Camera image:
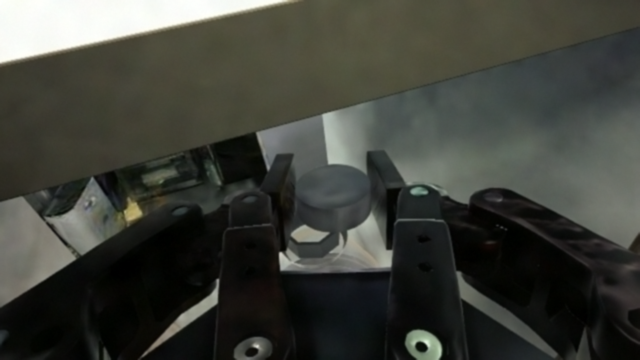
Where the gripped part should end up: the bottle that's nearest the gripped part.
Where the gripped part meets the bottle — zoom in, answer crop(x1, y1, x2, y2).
crop(260, 130, 450, 320)
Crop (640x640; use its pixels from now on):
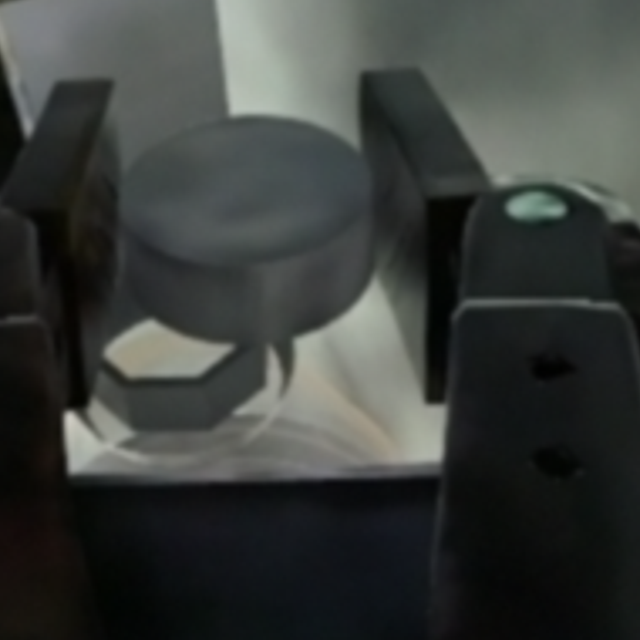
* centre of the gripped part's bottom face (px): (250, 262)
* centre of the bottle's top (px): (169, 313)
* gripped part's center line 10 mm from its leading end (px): (244, 190)
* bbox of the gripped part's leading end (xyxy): [128, 189, 375, 347]
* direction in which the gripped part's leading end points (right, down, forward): [0.09, 0.82, 0.57]
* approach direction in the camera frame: [0.11, 0.75, 0.66]
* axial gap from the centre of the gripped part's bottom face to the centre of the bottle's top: 3.5 mm
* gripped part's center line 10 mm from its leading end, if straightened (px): (242, 197)
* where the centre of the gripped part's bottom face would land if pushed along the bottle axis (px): (253, 284)
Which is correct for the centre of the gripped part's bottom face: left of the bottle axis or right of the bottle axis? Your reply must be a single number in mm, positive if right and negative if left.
9.9
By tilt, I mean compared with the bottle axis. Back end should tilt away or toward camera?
toward
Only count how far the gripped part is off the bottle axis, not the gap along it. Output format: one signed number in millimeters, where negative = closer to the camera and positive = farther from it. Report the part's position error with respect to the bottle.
2.5
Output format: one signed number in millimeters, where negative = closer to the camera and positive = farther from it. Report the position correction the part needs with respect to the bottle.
-2.5
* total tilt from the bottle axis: 7°
